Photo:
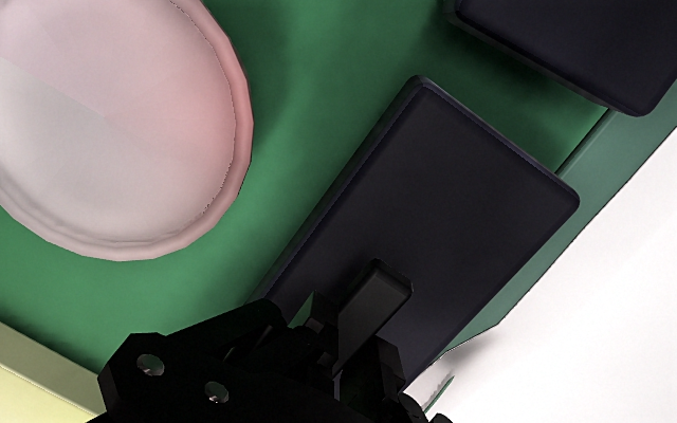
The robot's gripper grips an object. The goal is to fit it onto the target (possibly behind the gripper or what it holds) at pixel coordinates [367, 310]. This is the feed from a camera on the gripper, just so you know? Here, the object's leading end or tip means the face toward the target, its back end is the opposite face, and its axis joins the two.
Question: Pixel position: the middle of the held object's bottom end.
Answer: x=339, y=327
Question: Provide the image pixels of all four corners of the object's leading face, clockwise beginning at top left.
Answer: x=374, y=253, x=413, y=279, x=309, y=391, x=273, y=370
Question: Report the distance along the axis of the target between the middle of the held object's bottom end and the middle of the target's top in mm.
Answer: 17 mm
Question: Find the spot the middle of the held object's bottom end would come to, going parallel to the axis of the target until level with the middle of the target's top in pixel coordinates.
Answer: x=343, y=298
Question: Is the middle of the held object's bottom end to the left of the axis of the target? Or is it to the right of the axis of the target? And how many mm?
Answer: Left, 8 mm
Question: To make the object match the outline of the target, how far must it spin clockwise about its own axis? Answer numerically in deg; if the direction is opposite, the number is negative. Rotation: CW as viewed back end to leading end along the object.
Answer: -1
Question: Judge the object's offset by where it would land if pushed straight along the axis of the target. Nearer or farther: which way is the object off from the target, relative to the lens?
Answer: Nearer
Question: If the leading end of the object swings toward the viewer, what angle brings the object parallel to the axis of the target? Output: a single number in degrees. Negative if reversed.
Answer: -3
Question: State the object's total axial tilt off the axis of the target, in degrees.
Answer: 3°
